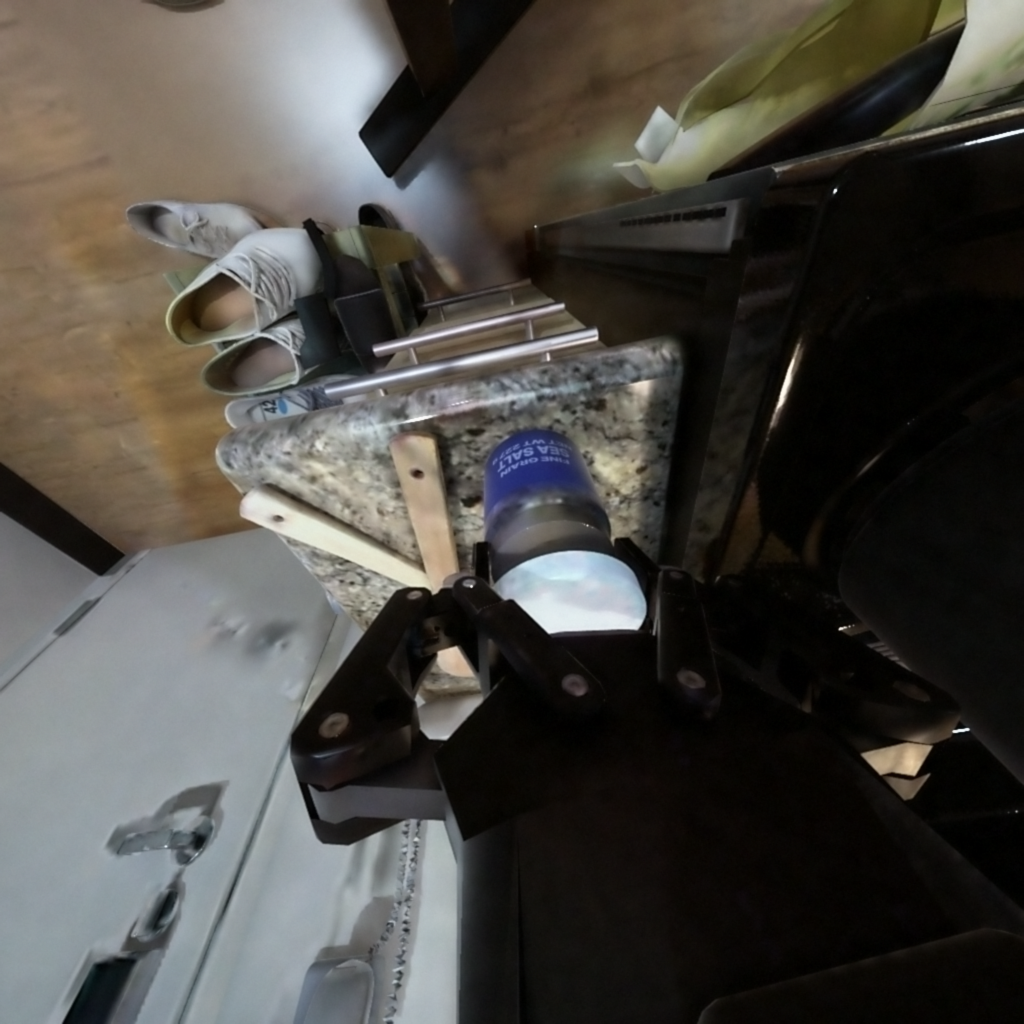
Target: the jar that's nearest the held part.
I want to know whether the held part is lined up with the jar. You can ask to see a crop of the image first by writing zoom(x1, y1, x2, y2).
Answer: zoom(440, 470, 660, 690)
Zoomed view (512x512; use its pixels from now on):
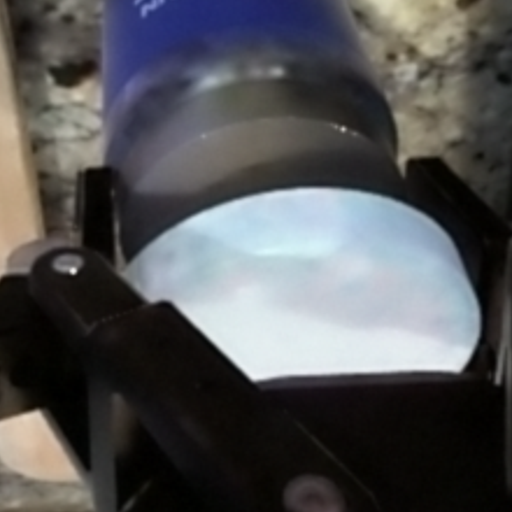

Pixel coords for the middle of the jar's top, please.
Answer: (263, 230)

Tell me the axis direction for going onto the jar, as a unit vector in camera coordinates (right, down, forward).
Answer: [-0.07, -0.63, 0.77]

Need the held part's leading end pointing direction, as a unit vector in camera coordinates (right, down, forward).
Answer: [-0.07, -0.64, 0.76]

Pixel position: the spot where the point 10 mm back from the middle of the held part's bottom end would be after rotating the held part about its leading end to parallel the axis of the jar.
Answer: (294, 356)

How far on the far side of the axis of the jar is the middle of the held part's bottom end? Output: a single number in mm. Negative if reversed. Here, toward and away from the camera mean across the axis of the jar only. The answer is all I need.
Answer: 3.8

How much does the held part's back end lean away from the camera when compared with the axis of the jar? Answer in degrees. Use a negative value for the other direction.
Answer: 1
